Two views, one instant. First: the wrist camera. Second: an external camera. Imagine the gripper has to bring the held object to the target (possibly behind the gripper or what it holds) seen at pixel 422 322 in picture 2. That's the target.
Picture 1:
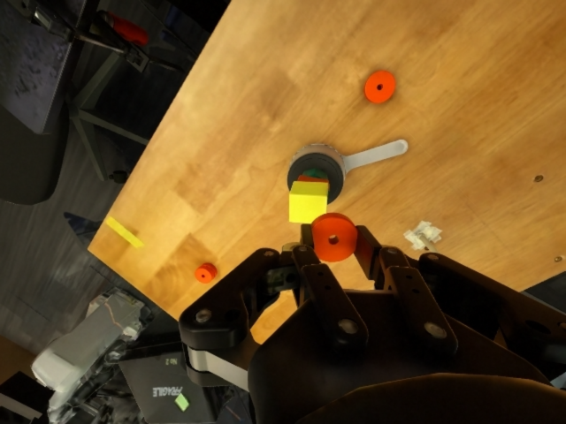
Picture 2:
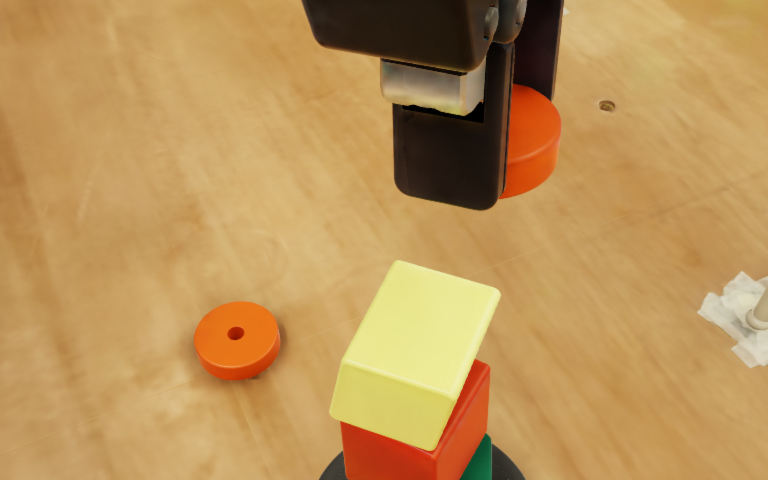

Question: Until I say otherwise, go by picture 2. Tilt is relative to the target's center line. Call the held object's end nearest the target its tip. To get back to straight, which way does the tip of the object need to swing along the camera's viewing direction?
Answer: Away from the camera
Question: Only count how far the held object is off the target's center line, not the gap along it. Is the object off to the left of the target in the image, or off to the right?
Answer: It's off to the right.
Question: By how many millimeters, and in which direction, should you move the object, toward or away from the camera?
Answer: 19 mm toward the camera
